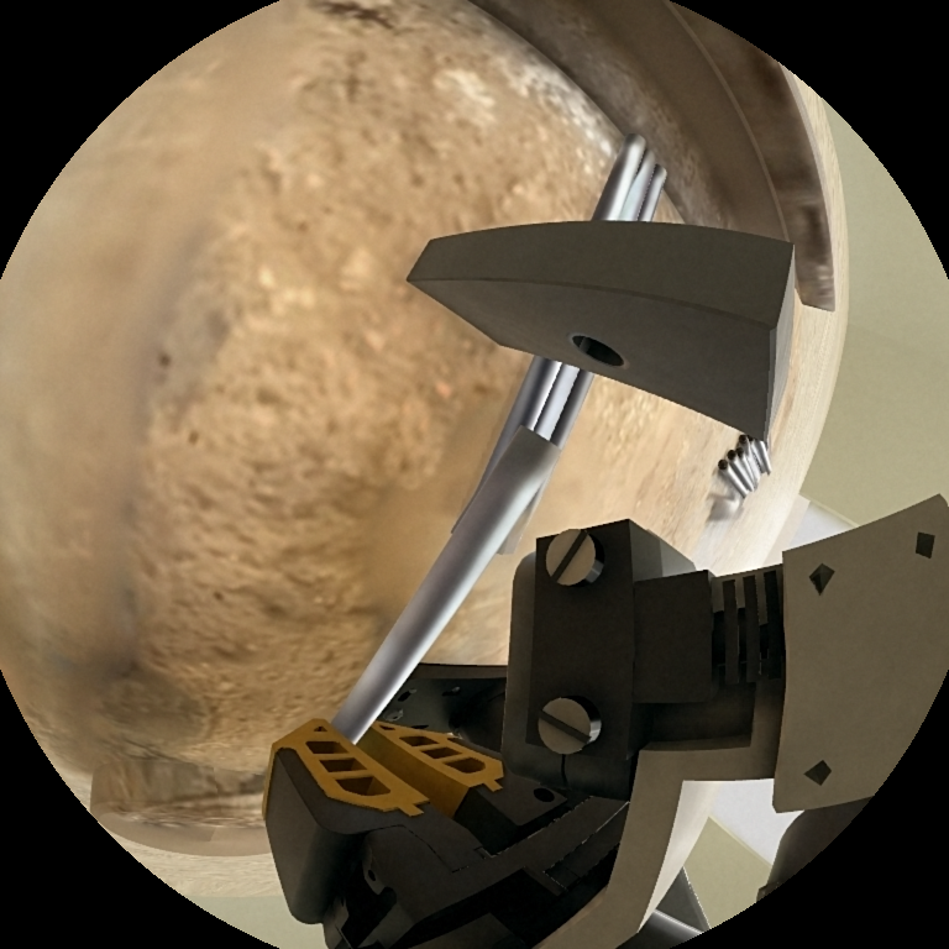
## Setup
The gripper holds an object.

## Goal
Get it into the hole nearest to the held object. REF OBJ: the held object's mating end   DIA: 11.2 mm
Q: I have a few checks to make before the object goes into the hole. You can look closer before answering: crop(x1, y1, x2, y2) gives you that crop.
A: crop(350, 280, 710, 640)
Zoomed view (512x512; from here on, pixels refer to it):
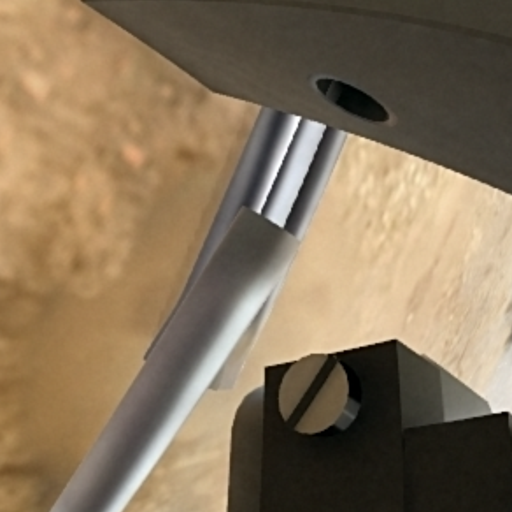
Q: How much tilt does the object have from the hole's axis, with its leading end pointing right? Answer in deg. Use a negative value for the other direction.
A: 4
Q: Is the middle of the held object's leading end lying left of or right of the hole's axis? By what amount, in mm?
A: 2.5 mm left
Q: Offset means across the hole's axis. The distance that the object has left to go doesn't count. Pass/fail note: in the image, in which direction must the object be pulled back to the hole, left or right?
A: Right
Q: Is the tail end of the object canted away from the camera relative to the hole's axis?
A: no
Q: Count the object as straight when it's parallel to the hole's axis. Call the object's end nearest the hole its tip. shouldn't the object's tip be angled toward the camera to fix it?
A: yes
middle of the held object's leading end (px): (271, 224)
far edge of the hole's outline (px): (346, 110)
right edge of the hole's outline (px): (388, 120)
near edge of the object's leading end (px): (272, 221)
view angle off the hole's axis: 72°
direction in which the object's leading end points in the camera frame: [0.52, -0.84, -0.12]
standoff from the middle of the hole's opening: 25.0 mm
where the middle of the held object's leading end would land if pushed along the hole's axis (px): (339, 92)
